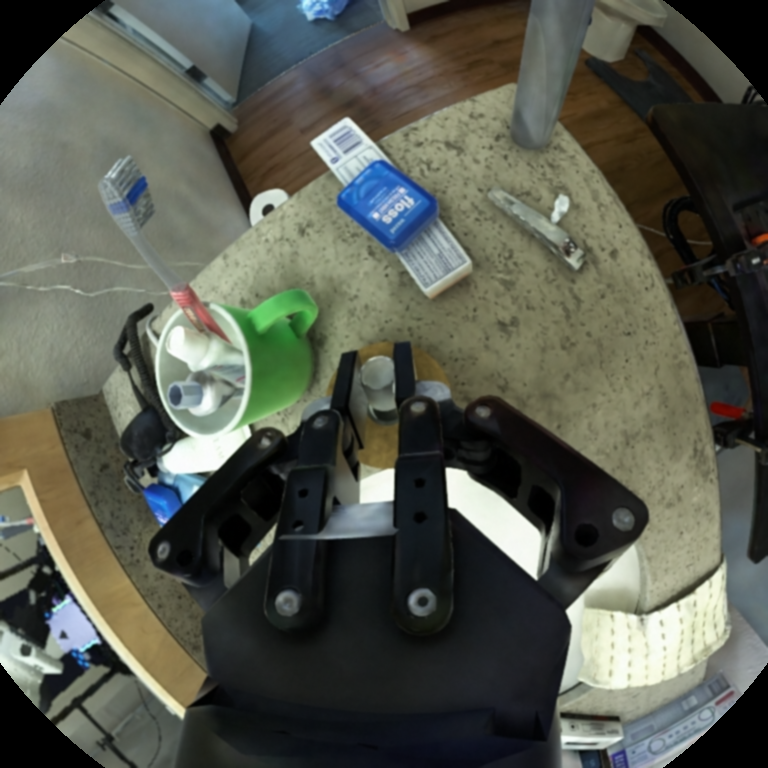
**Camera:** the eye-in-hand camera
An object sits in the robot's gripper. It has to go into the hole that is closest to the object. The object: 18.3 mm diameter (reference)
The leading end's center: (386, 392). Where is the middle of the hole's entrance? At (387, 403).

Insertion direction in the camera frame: [0.13, 0.20, 0.97]
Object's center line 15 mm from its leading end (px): (379, 377)
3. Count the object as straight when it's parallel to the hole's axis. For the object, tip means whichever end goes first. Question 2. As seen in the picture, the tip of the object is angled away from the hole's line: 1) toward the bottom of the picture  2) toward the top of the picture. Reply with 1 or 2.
1
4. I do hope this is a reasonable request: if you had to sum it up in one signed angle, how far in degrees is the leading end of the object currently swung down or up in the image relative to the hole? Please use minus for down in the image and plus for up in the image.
-14°
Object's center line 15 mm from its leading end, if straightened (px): (381, 385)
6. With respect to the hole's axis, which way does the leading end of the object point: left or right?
Right
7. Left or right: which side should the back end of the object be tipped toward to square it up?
Right
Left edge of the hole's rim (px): (368, 403)
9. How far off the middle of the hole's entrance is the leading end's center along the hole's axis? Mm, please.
Unclear from nearly end-on: about 26 to 45 mm. A side view would help.
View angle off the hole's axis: 11°
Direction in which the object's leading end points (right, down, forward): [0.18, 0.43, 0.89]
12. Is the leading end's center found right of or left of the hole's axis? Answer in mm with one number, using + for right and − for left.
2.9
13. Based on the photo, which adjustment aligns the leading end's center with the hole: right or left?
Left
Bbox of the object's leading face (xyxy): [365, 373, 406, 411]
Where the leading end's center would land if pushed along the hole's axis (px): (392, 402)
